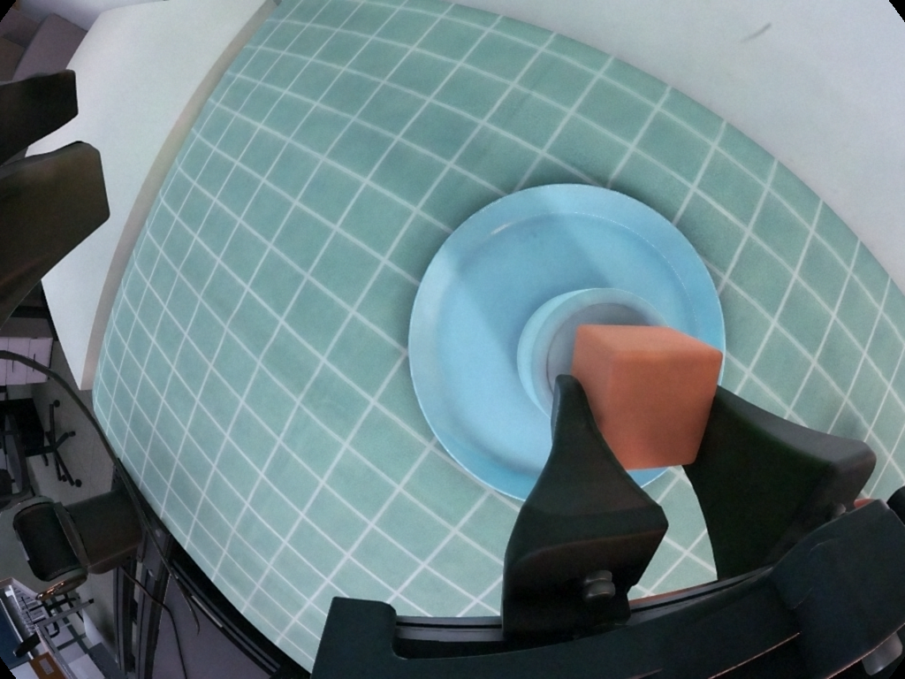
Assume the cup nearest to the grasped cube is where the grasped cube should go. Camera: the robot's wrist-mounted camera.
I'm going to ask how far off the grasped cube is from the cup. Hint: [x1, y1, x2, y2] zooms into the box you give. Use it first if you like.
[490, 220, 770, 500]
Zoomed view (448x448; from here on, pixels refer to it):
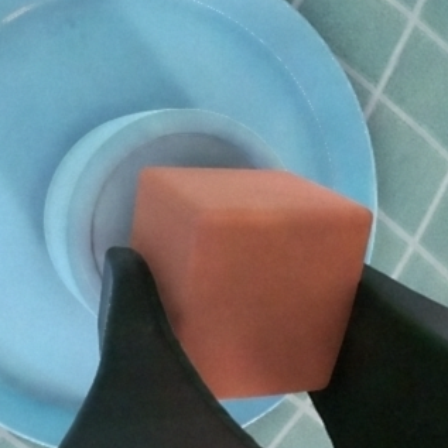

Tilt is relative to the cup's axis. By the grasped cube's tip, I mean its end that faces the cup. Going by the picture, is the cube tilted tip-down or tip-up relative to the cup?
tip-up

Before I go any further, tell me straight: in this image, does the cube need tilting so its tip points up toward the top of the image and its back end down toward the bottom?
No

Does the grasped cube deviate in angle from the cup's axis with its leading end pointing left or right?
Left

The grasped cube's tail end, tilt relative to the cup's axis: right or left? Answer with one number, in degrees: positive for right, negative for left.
9

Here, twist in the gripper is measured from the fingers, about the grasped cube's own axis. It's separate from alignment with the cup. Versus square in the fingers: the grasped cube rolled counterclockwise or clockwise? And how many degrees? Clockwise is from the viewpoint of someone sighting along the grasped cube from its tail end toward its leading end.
Clockwise, 5°

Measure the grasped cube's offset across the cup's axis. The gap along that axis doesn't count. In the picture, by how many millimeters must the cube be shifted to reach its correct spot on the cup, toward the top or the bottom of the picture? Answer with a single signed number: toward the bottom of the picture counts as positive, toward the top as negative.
-3 mm

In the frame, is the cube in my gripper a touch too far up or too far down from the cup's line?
down

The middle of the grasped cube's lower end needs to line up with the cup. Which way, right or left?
Left

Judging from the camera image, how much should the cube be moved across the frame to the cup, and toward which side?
2 mm toward the left

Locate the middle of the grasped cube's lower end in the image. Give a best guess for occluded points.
(207, 249)

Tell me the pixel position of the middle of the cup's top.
(188, 233)

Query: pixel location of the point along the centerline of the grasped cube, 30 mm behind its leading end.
(265, 308)

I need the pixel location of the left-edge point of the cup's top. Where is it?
(66, 233)

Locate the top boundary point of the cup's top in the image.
(187, 109)

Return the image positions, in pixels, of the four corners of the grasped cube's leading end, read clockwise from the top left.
(136, 162), (291, 171), (263, 323), (117, 325)

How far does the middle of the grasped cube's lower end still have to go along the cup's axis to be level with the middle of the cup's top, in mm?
Hard to tell from nearly end-on: probably 4 to 19 mm. A look from the side would settle it.

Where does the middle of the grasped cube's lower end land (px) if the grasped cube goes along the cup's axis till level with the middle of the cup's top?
(198, 245)
